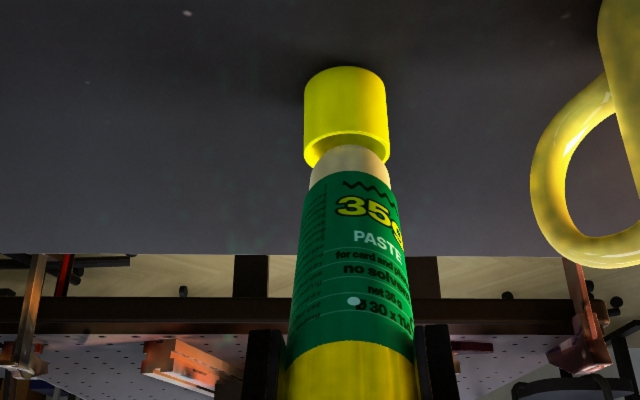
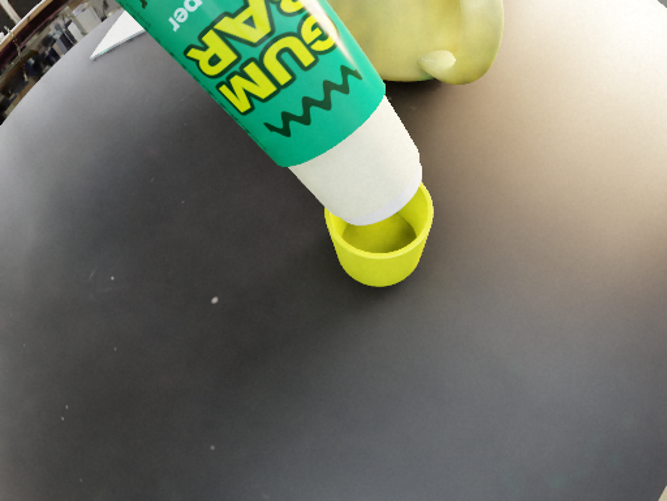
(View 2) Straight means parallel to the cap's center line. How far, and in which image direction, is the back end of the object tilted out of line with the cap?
28° to the left

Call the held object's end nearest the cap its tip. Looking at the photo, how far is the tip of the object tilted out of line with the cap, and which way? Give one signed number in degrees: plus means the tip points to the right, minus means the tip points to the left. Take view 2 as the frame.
28°

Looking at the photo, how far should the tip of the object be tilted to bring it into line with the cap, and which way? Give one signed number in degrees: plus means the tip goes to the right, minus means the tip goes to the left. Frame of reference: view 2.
-28°

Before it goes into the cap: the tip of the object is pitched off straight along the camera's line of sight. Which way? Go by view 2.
Toward the lens

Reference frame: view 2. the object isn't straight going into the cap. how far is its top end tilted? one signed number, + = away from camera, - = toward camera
+16°

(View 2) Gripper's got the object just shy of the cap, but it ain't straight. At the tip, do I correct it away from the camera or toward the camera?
Away

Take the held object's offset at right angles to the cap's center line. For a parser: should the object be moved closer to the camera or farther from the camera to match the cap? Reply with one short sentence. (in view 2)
It should be moved closer to the camera.

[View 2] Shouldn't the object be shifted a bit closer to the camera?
Yes
